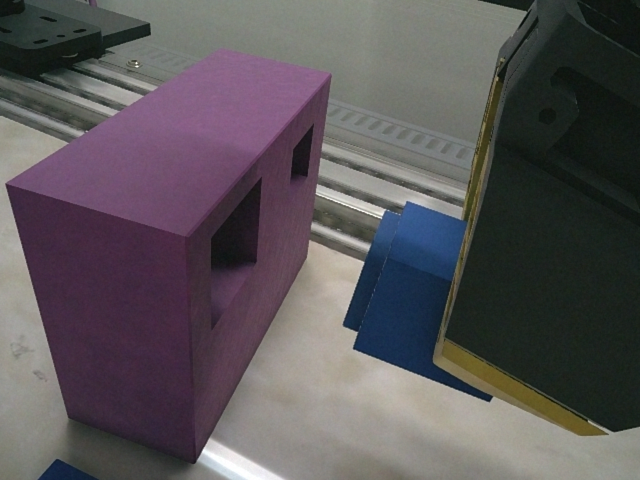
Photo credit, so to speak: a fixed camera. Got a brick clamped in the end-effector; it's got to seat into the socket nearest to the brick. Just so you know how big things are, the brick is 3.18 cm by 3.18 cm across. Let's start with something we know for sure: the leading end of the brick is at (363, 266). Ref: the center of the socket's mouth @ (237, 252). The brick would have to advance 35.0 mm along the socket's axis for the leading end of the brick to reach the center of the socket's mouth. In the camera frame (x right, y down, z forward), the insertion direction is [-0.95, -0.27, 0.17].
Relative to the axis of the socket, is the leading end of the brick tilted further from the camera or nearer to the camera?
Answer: Nearer
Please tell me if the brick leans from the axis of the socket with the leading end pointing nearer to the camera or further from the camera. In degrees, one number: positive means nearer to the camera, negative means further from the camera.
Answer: 3
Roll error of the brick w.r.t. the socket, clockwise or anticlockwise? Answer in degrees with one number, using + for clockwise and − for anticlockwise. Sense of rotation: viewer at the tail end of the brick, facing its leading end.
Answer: 4
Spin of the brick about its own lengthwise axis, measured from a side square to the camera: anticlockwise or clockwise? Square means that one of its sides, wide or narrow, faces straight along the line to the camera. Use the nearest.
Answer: Anticlockwise
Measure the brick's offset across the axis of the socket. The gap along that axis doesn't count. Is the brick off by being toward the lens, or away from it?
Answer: Away from the lens, 4.1 mm.
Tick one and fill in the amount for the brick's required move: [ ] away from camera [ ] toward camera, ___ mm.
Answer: Toward camera, 4.1 mm
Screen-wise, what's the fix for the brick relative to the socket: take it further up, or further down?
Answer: Take it further down on the screen.
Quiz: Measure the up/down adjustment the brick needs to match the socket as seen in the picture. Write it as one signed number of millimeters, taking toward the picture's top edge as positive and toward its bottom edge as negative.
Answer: -6.0 mm
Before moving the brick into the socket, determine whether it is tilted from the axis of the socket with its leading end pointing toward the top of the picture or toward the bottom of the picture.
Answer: Up
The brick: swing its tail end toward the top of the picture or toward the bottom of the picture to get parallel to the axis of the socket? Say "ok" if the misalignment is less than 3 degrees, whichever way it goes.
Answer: Up
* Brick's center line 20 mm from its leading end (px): (432, 292)
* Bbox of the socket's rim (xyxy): [211, 175, 262, 331]
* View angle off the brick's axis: 89 degrees
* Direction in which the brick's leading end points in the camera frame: [-0.93, -0.34, 0.11]
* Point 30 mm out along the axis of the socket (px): (339, 282)
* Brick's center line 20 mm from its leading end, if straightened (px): (434, 287)
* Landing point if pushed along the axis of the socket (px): (247, 233)
